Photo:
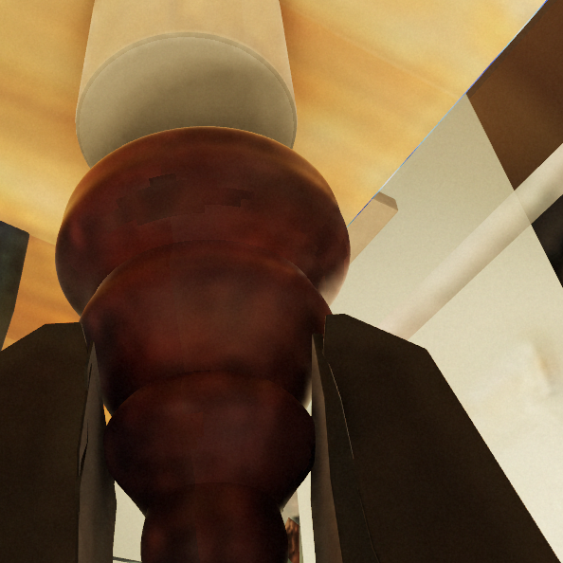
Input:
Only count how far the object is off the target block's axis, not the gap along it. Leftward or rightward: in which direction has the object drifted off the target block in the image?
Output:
Rightward
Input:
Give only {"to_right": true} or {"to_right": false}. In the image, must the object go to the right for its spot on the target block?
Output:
{"to_right": false}
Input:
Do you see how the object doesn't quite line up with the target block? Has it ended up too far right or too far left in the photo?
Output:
It's ended up too far right.
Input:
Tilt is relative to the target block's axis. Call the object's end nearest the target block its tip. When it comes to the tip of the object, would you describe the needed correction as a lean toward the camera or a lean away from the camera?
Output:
Away
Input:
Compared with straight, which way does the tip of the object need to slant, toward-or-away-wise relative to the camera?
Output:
Away from the camera
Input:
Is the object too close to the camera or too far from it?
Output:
Too far
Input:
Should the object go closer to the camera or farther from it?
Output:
Closer
